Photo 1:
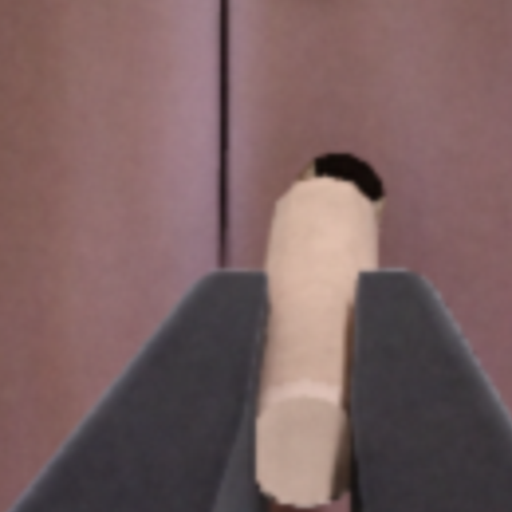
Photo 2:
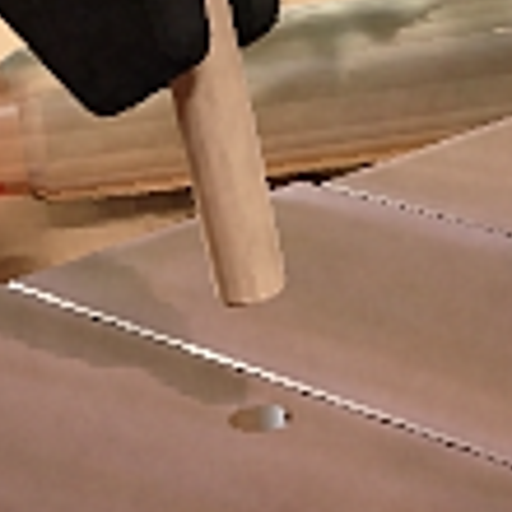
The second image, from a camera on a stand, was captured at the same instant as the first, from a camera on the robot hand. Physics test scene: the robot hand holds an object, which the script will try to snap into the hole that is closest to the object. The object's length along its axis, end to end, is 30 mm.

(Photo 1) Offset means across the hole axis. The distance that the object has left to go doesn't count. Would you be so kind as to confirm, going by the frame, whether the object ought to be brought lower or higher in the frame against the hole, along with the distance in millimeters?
Lower, 0.7 mm
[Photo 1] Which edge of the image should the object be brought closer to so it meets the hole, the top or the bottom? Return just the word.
bottom
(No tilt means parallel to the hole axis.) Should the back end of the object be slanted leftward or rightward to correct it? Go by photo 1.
It should be slanted leftward.
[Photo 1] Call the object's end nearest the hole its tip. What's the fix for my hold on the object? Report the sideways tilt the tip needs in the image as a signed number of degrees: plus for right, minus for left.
4.3°
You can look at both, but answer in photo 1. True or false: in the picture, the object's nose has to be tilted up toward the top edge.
False
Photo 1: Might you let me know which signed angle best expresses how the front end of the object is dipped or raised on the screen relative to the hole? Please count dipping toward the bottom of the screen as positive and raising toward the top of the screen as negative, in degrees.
-6.5°
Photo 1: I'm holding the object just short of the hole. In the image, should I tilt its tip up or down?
Down
